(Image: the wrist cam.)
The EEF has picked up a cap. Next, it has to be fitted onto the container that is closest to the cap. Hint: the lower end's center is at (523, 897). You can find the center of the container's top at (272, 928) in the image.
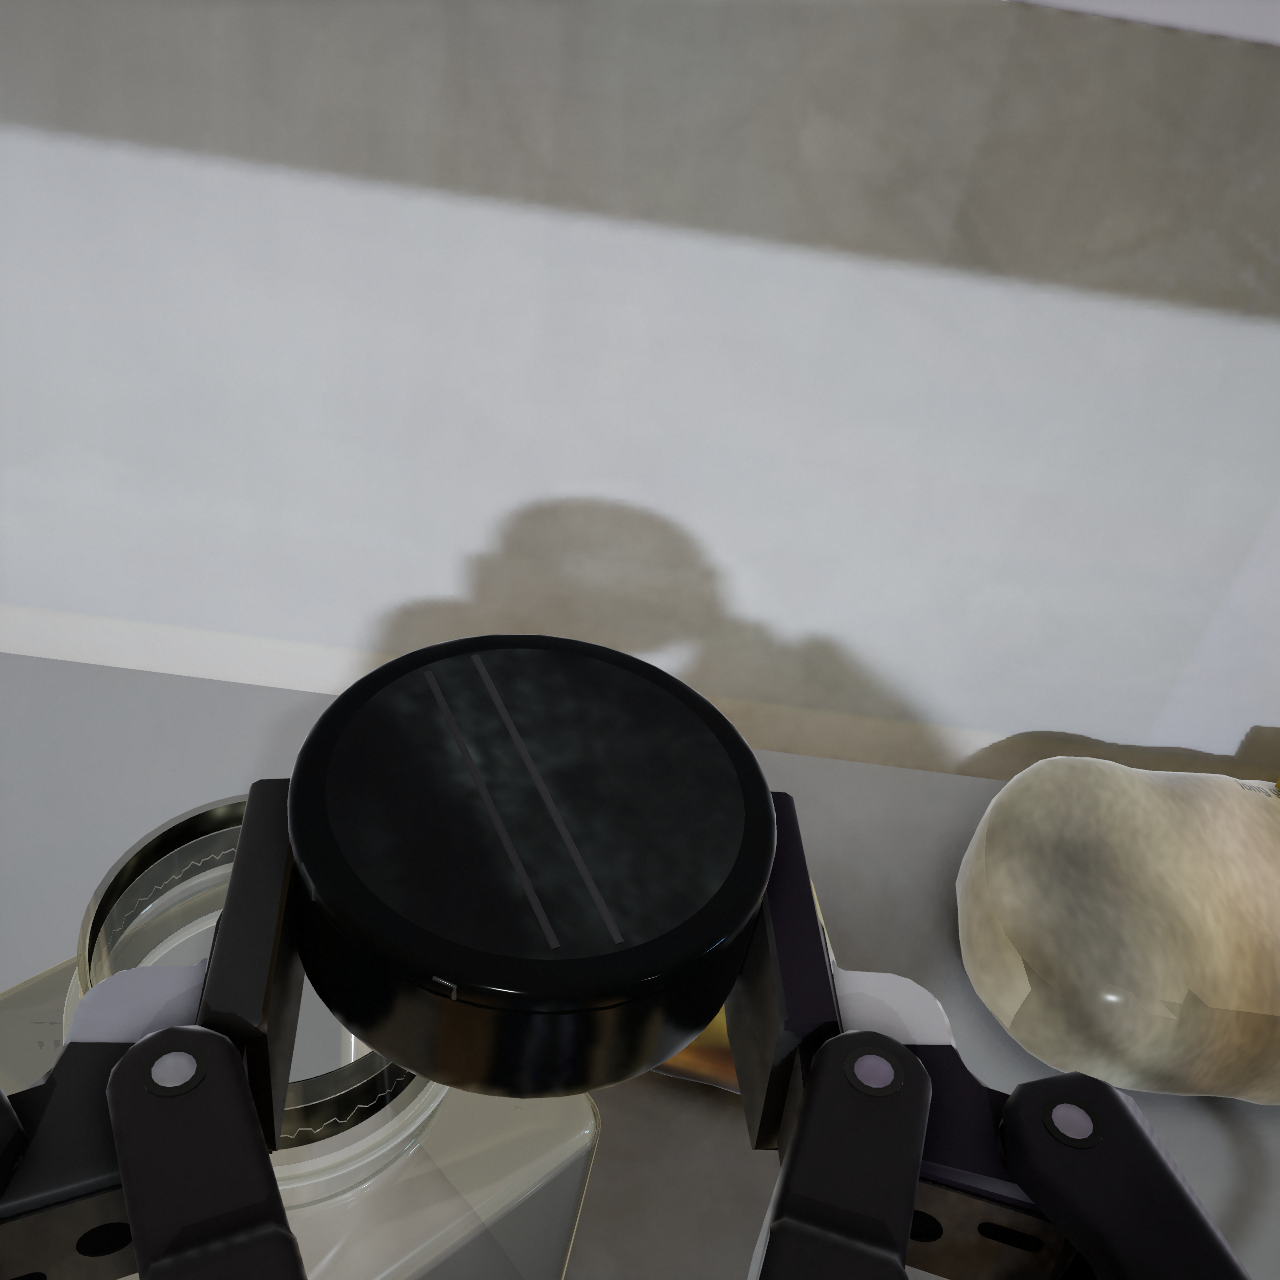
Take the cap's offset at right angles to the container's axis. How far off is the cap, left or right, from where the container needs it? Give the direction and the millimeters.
31 mm right
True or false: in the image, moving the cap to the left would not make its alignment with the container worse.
True
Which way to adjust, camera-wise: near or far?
Far.
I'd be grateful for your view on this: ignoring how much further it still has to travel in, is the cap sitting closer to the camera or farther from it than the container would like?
closer
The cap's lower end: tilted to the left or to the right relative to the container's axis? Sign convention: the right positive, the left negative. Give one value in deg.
0
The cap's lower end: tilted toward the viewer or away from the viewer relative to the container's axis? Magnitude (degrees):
toward, 1°
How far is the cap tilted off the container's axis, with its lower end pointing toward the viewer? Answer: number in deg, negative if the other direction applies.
1
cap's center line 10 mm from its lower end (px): (531, 842)
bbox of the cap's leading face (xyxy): [290, 737, 744, 1102]
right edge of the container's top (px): (459, 930)
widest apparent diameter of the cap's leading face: 457 px
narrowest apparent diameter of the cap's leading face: 362 px
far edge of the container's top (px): (289, 789)
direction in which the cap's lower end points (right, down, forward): [-0.15, 0.75, 0.64]
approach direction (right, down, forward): [-0.14, 0.74, 0.66]
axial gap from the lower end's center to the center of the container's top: 0.021 m
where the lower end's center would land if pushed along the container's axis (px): (509, 995)
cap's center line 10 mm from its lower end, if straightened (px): (530, 844)
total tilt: 2°
